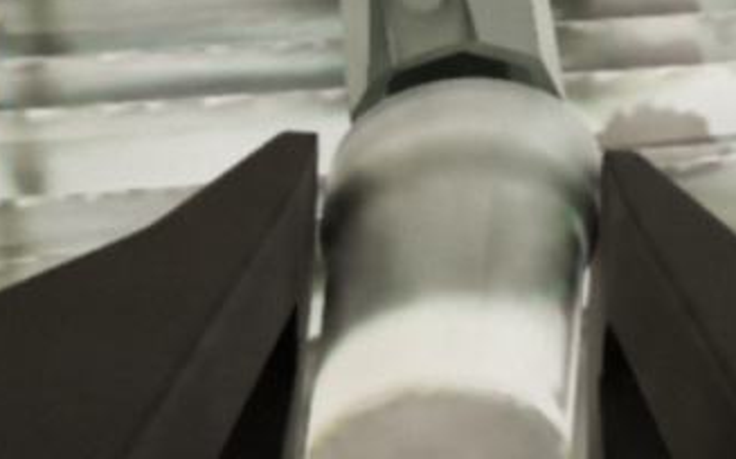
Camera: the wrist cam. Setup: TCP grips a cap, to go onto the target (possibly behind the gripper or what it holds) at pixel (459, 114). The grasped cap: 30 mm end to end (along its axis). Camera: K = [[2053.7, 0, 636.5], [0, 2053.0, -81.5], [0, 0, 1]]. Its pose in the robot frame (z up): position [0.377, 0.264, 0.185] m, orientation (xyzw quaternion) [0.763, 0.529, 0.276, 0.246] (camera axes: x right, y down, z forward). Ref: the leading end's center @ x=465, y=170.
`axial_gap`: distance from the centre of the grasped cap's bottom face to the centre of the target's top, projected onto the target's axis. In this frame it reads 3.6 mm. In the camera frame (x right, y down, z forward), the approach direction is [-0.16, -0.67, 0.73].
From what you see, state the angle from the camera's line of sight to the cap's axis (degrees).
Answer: 44°

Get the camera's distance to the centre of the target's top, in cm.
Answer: 16.6 cm

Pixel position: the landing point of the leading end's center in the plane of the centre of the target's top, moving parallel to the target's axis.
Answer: x=461, y=136

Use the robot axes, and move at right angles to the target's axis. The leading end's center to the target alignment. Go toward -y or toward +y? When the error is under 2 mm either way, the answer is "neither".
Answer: neither

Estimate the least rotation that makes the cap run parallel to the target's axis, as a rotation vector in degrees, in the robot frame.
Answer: [-7, 8, 0]

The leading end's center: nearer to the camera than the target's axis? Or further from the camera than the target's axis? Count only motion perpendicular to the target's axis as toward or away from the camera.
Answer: Further

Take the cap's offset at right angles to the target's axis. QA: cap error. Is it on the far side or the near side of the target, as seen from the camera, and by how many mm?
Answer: Far side, 2.6 mm

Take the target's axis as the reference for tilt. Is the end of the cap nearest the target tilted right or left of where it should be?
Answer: right

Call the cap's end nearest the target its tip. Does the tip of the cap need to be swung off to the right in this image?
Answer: No.

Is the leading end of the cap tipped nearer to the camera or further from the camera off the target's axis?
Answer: Further

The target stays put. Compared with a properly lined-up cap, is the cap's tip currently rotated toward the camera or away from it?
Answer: The tip is rotated 6° away from the camera.

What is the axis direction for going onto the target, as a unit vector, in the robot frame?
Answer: [0.00, 0.00, -1.00]

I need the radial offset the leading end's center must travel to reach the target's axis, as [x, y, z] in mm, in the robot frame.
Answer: [-2.5, 0.7, 0.0]
